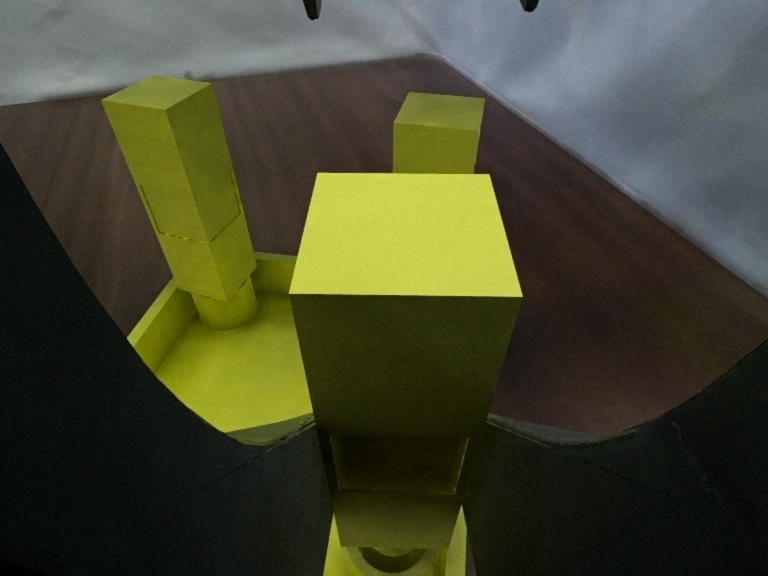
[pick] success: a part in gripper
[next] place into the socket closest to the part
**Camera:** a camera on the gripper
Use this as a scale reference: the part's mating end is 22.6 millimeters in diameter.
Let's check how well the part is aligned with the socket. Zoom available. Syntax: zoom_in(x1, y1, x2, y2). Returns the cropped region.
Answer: zoom_in(300, 286, 590, 576)
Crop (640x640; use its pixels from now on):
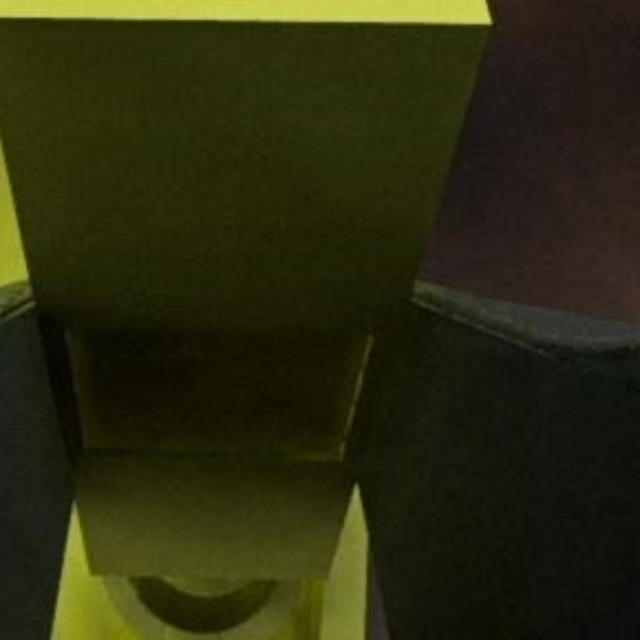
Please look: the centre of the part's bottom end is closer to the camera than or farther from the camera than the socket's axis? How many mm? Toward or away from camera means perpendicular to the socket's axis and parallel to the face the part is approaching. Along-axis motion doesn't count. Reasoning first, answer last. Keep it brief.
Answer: Leading end at [207, 524], socket at [202, 542]
Gap along the axis ≈ 2.6 mm
Pushed straight in, it lands at [207, 530]
Its miss has a component of 11.8 px farther from the camera
Scale that way ≈ 6.89 px/mm
Offset = 11.8 / 6.89 = 1.7 mm
=> Farther, 1.7 mm
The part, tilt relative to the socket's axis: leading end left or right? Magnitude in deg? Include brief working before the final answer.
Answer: Leading end at [207, 524]
50 mm back along its center line: [213, 371]
If it were straight, that would be at [214, 362]
The difference has a component of 0.8 px left
At about 8.4 px/mm, that's 0.8 / 8.4 = 0.1 mm
Its top leans asin(0.1 / 50) = 0° that way
=> 0°
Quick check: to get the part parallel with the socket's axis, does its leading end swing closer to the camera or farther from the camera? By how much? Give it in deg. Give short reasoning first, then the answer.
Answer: If it were straight, the part would be seen about 20° from end-on
It's seen about 19° from end-on
Its top leans 20 - 19 = 1° closer to the camera, so its leading end points farther from the camera
=> Closer, 1°
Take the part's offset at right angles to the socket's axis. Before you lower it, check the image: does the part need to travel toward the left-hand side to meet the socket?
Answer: Yes
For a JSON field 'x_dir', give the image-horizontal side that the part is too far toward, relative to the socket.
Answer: right
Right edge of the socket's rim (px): [284, 546]
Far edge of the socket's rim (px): [205, 460]
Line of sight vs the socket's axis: 19°
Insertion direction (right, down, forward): [0.00, 0.73, 0.68]
